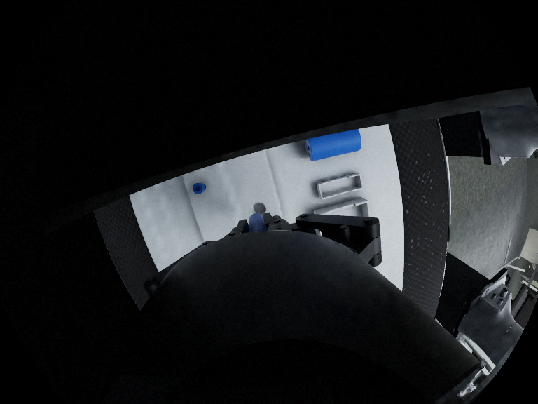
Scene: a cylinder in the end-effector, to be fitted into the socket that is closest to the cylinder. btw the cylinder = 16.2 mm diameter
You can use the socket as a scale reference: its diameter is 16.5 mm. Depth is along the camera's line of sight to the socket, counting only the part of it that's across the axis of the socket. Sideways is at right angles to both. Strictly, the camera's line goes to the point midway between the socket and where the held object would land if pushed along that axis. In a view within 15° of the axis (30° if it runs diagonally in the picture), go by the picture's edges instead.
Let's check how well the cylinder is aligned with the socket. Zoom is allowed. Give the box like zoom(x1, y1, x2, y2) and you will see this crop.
zoom(200, 180, 300, 280)
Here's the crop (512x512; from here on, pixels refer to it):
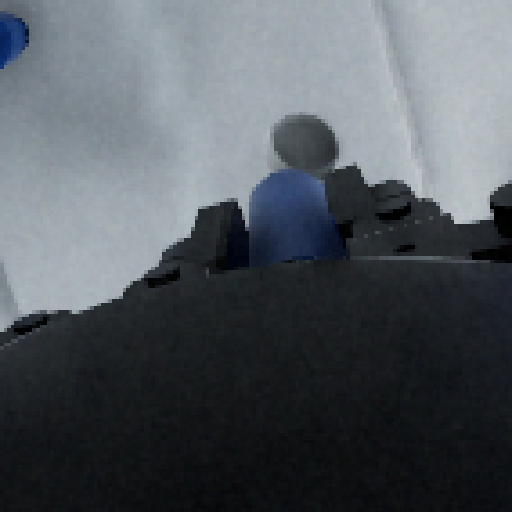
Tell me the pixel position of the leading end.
[289, 209]
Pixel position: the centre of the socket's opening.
[300, 150]
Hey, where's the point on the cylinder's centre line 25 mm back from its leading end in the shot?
[295, 253]
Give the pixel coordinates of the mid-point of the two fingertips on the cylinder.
[295, 250]
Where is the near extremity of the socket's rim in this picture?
[314, 116]
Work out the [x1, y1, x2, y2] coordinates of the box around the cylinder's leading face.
[247, 169, 330, 248]
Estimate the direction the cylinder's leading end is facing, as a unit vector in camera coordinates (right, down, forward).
[-0.11, -0.21, 0.97]
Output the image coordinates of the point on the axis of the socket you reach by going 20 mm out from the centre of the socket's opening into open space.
[290, 172]
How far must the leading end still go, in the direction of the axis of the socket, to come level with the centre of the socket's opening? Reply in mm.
Hard to tell when looking along the axis: roughly 12 to 36 mm. A look from the side would settle it.
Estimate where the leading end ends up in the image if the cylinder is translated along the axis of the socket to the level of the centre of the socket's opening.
[306, 166]
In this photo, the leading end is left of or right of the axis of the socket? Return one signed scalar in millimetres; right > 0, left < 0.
+3
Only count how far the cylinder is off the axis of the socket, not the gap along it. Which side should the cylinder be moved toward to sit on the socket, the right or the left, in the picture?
left
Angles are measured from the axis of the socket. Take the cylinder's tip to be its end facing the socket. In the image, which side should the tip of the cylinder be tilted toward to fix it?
Right
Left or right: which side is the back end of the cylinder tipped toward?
Right
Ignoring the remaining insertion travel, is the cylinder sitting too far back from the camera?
Yes.
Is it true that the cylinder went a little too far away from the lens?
Yes
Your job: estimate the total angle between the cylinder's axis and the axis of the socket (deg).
9°
